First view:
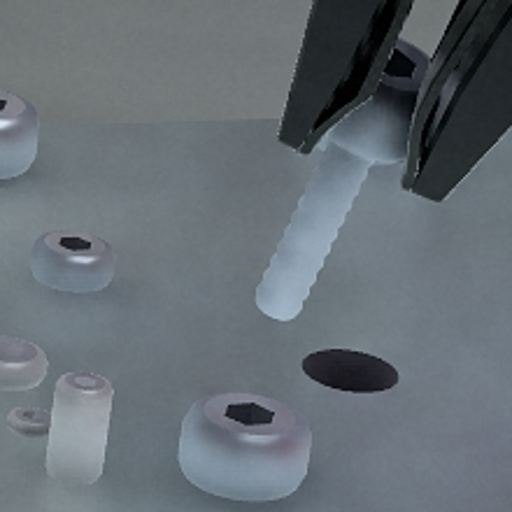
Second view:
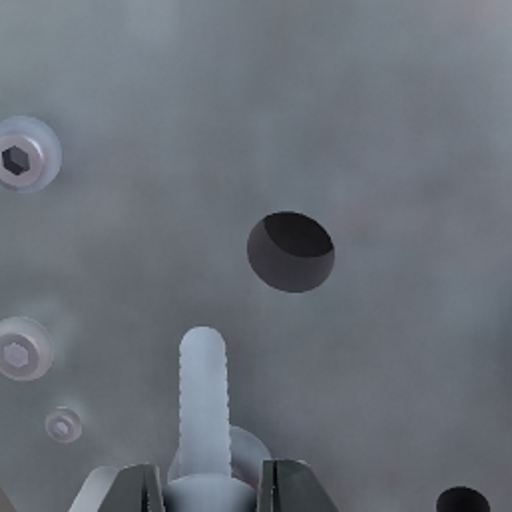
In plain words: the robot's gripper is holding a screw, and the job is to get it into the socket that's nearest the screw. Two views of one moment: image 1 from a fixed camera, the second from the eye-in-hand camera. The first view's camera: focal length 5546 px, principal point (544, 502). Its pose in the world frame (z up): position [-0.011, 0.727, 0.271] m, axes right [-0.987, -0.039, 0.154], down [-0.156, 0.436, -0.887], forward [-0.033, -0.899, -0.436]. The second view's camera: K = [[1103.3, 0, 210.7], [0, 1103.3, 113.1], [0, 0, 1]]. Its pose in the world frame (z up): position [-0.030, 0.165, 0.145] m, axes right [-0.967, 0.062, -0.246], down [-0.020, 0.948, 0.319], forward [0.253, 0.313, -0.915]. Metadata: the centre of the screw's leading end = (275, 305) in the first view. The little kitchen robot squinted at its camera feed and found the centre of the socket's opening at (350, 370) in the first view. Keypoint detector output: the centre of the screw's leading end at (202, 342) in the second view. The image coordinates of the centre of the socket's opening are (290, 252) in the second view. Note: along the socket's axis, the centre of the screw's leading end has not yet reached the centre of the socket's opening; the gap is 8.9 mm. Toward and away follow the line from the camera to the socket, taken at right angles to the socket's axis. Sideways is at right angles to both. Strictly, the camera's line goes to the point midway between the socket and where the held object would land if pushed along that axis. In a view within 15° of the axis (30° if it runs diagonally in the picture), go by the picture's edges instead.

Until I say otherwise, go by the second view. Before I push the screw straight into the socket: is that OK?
Not yet. Tilt the screw's tail end 18° left and 4° closer to the camera, pivoting on its leading end. Move the screw 4.6 mm right and 9.7 mm closer to the camera. Then guide it straight in.
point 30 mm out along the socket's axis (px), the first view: (392, 98)
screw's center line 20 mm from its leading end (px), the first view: (349, 152)
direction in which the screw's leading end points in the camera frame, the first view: [-0.39, 0.72, 0.57]
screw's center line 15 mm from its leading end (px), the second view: (204, 446)
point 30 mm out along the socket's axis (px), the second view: (227, 403)
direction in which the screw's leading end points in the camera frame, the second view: [-0.02, -0.48, 0.88]
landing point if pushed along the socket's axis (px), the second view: (222, 302)
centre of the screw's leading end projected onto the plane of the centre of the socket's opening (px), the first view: (263, 386)

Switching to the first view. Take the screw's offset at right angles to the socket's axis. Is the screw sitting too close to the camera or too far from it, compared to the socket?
Too close
